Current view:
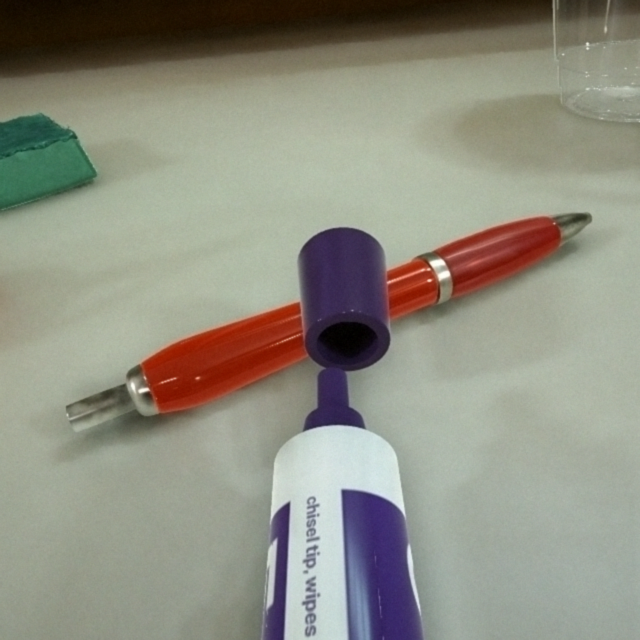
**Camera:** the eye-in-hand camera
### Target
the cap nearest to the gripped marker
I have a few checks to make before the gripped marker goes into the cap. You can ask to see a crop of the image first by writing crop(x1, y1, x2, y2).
crop(130, 170, 480, 520)
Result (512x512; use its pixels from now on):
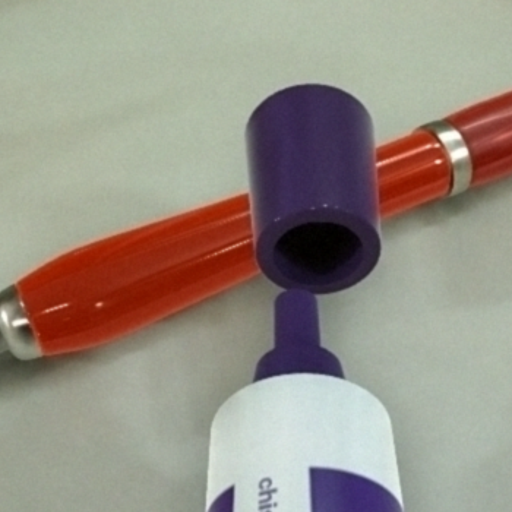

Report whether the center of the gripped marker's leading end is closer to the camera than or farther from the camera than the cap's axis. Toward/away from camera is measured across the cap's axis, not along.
Closer

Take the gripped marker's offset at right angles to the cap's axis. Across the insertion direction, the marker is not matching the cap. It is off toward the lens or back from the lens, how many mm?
Toward the lens, 2 mm.

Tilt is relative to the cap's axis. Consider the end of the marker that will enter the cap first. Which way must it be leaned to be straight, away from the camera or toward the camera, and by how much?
Toward the camera, 6°

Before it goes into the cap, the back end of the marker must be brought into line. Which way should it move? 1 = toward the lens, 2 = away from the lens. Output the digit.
2
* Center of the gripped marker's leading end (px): (295, 292)
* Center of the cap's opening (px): (318, 254)
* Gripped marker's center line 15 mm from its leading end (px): (299, 397)
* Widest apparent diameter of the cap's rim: 91 px
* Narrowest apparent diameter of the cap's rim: 63 px
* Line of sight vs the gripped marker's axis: 43°
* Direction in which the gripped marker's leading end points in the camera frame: [-0.01, -0.61, 0.79]
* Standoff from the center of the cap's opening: 8 mm
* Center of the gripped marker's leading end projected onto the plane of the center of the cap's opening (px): (293, 244)
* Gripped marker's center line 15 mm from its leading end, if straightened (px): (300, 406)
